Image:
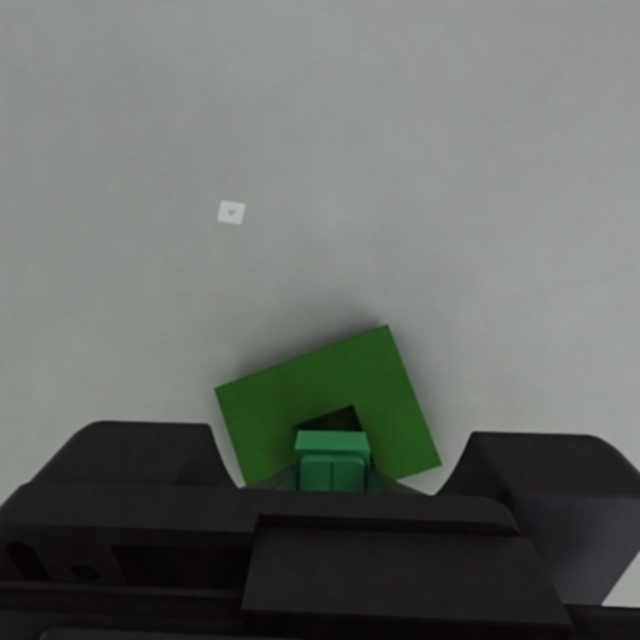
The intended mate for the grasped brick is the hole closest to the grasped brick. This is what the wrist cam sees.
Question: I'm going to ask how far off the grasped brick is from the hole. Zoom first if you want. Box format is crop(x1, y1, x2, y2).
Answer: crop(250, 380, 430, 560)
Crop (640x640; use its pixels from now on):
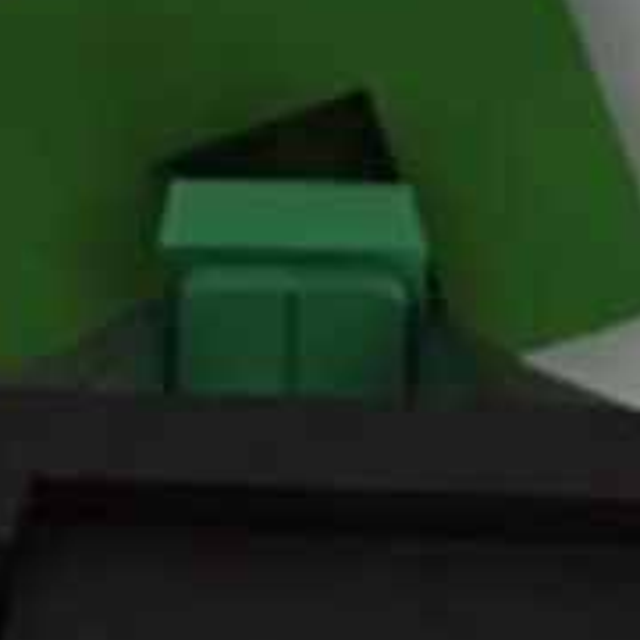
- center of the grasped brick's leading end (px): x=288, y=295
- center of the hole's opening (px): x=295, y=241
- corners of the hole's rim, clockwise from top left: x=144, y=165, x=365, y=87, x=451, y=321, x=224, y=396
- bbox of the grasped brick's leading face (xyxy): [170, 178, 409, 412]
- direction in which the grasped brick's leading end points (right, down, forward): [0.03, -0.07, 1.00]
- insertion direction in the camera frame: [0.11, 0.06, 0.99]
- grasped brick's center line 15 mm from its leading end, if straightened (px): x=279, y=340
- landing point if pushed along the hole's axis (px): x=295, y=266
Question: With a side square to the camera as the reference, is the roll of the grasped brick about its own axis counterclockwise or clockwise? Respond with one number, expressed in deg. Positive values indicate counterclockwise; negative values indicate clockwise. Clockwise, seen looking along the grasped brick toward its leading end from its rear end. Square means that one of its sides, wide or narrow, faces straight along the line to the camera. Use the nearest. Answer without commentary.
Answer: -2
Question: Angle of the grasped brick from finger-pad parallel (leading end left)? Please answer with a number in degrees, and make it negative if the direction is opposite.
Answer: 0
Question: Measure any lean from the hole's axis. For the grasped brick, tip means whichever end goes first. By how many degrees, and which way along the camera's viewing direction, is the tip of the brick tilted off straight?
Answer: 6° toward the camera
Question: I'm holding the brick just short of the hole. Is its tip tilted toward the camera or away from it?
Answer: Toward the camera.
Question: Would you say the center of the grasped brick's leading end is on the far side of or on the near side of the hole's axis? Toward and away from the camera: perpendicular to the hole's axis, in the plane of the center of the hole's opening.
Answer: far side
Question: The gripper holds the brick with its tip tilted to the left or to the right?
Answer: The tip is tilted to the left.
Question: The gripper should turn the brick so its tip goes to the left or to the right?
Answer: So the tip goes to the right.
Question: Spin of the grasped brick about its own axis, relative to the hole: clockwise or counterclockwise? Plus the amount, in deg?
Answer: clockwise, 22°
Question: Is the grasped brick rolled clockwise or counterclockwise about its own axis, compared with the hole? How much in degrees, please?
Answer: clockwise, 22°
